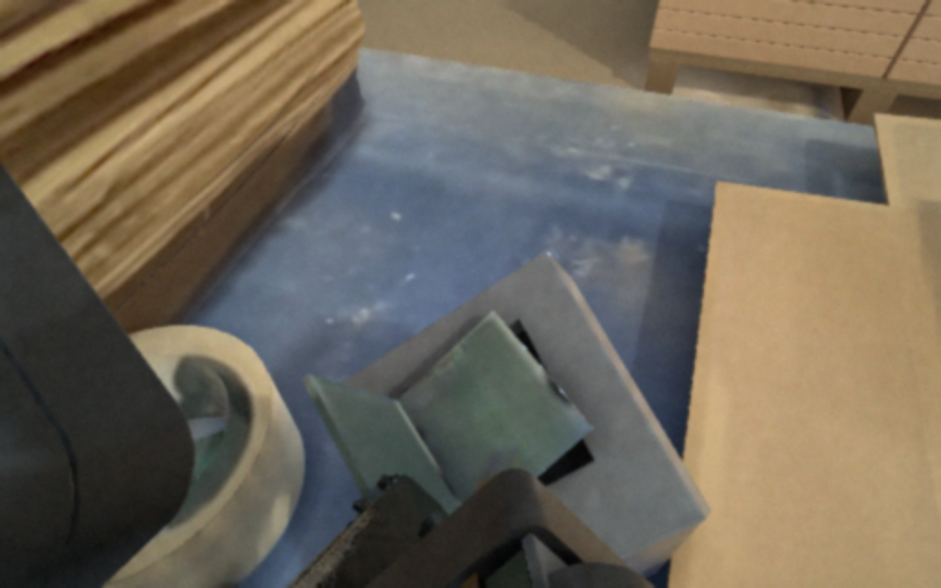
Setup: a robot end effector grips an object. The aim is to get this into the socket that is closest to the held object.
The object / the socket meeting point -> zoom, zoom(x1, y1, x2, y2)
zoom(220, 148, 660, 588)
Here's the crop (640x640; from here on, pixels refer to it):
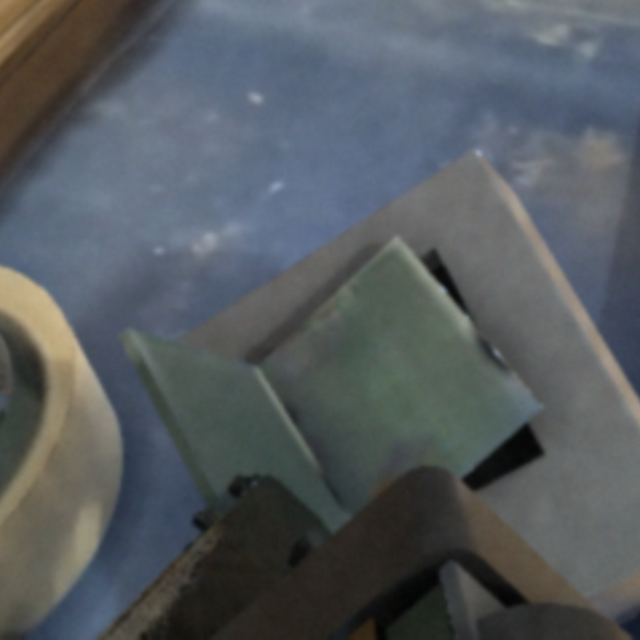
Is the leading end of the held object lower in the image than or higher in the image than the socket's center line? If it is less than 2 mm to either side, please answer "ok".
ok
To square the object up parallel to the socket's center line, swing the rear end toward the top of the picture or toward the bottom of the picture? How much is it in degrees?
3° down
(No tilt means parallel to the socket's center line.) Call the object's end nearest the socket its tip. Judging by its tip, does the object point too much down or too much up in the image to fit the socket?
down
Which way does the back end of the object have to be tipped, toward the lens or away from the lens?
Toward the lens
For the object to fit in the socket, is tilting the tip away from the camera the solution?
Yes
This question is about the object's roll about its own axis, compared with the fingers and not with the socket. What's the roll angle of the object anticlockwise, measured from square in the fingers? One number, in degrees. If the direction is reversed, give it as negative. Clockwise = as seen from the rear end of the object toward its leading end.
1
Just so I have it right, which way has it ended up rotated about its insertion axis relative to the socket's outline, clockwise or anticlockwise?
Anticlockwise
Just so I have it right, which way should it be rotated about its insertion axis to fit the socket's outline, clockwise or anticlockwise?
Clockwise
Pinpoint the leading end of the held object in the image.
(386, 389)
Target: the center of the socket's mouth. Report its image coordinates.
(393, 398)
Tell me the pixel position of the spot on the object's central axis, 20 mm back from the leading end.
(340, 374)
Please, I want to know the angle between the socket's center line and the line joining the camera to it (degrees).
23
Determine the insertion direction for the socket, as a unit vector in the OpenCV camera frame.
[0.41, 0.27, 0.87]
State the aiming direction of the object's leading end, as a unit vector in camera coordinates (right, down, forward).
[0.43, 0.32, 0.84]
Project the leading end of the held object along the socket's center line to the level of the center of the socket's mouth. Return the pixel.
(395, 391)
